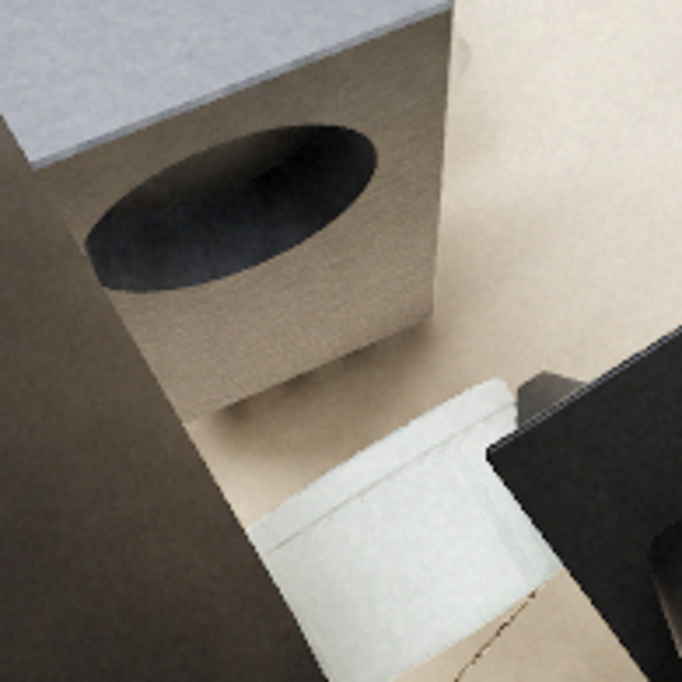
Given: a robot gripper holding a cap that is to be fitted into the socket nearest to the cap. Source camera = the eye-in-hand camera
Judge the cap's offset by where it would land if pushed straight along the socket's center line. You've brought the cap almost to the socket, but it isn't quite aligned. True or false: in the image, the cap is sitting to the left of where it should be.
False

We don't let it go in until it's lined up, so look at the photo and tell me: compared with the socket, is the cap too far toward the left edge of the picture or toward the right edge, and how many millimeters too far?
Toward the right edge, 3 mm

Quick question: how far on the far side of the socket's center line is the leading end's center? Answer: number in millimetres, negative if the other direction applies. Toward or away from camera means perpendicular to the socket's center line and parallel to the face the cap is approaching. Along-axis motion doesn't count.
-1

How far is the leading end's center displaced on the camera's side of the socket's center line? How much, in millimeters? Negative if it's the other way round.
1

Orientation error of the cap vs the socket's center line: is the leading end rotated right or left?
left

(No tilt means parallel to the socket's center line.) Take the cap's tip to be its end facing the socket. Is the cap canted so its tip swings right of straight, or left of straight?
Left

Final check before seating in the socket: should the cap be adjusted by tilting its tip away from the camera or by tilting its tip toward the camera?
It should be adjusted by tilting its tip 6.7° away from the camera.
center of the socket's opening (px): [234, 214]
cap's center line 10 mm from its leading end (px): [420, 540]
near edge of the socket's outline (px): [204, 149]
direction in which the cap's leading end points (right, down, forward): [-0.52, -0.82, 0.23]
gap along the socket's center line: 33 mm
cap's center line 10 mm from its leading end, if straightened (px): [410, 545]
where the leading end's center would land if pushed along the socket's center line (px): [260, 201]
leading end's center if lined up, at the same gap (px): [343, 471]
